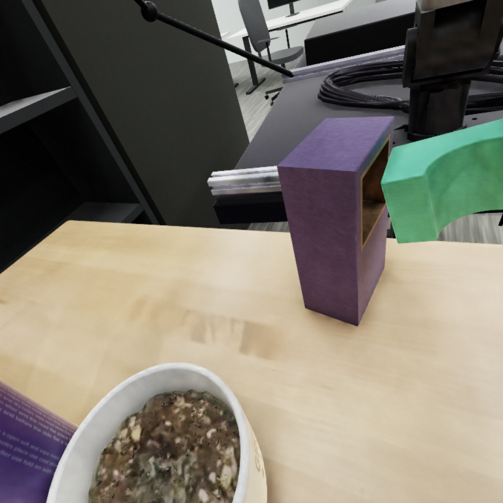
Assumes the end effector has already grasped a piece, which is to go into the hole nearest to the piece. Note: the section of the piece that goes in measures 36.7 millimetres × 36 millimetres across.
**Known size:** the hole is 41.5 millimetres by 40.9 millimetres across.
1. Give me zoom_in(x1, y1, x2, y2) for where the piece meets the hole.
zoom_in(283, 100, 503, 320)
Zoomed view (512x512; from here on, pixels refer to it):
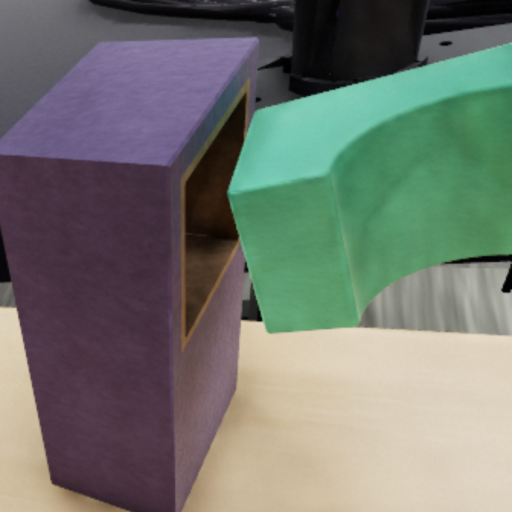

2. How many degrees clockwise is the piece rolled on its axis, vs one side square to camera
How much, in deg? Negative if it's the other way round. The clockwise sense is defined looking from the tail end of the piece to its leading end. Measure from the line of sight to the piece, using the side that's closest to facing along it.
-30.4

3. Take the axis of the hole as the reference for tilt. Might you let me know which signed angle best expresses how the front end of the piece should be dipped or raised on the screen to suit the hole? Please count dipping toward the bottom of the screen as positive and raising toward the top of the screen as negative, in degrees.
-16.6°

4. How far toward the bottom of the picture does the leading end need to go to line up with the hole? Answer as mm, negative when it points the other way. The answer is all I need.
0.0

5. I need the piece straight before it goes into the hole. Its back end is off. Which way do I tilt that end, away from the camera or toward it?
Away from the camera.

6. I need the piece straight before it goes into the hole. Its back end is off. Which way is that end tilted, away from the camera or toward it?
Toward the camera.

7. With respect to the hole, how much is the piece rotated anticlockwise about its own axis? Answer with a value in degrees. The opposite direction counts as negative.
0.4

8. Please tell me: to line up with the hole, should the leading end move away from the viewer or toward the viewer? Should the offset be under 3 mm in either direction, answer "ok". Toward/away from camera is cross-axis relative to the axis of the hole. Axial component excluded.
ok

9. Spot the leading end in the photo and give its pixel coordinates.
(259, 220)

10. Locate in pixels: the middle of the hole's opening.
(215, 216)

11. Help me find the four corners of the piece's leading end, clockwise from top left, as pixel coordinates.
(253, 109), (286, 241), (265, 335), (225, 193)

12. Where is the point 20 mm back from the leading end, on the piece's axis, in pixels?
(364, 202)

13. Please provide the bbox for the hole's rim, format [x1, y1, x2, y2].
[185, 90, 246, 339]

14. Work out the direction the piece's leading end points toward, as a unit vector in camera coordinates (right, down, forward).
[-0.78, 0.07, 0.63]

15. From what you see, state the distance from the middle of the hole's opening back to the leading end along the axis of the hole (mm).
9.5

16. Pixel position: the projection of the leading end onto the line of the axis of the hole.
(259, 220)

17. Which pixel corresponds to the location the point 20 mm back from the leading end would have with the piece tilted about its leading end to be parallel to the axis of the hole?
(363, 231)

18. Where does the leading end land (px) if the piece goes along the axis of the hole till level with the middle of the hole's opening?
(215, 216)
